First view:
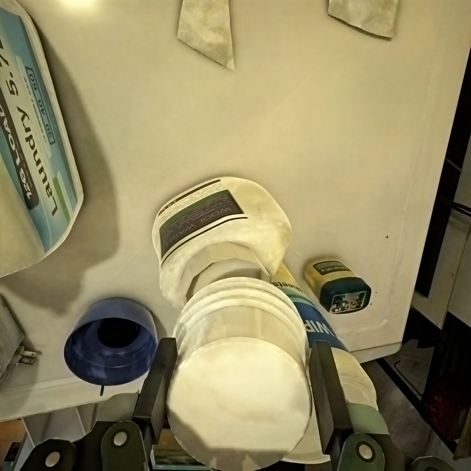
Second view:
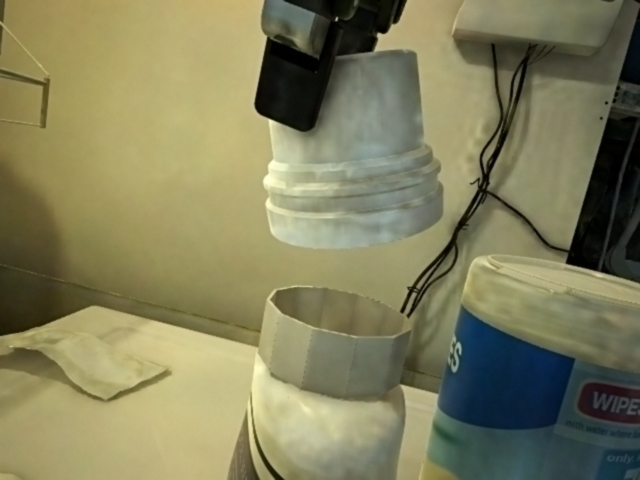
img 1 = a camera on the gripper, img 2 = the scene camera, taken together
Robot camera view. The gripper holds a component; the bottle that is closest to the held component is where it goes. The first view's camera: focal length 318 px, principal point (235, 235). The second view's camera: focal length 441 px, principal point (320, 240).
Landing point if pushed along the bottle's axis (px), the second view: (336, 309)
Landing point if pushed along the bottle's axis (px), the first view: (226, 297)
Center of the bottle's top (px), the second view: (339, 307)
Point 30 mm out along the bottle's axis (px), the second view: (351, 242)
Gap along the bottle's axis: 40.4 mm
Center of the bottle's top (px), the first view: (229, 297)
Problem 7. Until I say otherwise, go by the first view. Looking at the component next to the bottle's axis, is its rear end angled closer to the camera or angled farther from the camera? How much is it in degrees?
18° closer
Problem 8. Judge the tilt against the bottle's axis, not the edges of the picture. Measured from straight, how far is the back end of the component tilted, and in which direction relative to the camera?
18°, toward the camera
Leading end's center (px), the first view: (238, 335)
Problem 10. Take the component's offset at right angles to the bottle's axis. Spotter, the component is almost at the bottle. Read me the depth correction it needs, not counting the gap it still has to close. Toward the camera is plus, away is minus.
-1.2 mm
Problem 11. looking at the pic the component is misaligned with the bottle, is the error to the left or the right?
to the left
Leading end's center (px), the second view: (354, 219)
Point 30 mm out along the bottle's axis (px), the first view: (239, 324)
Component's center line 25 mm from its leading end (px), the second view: (348, 161)
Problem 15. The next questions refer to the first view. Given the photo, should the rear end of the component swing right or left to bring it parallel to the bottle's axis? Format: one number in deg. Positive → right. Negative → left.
+8
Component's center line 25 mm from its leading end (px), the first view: (238, 358)
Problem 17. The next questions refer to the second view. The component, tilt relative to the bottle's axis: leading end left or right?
Right
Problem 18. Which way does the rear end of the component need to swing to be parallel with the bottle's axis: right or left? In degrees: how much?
16° right
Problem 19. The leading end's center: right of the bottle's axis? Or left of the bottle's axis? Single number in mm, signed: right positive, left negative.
-0.8
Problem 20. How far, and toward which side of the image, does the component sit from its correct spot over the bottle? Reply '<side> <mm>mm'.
left 0.8mm
